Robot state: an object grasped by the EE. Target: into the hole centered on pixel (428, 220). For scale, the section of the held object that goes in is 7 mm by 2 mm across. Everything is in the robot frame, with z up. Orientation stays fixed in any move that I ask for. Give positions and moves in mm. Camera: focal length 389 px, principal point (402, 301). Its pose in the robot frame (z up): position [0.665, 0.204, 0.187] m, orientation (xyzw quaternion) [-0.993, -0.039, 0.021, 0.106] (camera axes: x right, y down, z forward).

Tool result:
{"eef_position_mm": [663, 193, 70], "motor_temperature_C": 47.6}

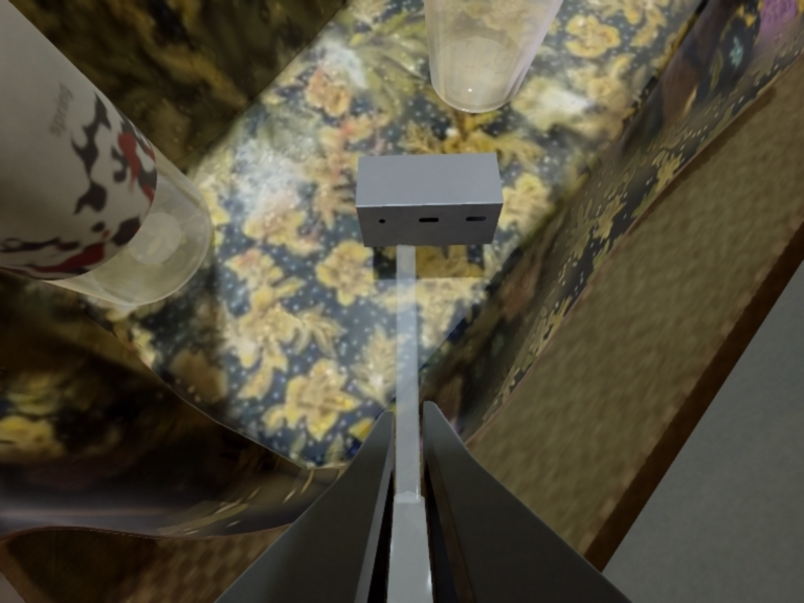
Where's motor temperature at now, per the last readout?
47.6 C
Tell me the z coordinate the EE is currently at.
70 mm
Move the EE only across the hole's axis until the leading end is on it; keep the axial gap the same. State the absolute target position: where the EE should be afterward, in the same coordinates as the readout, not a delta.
[672, 194, 70]
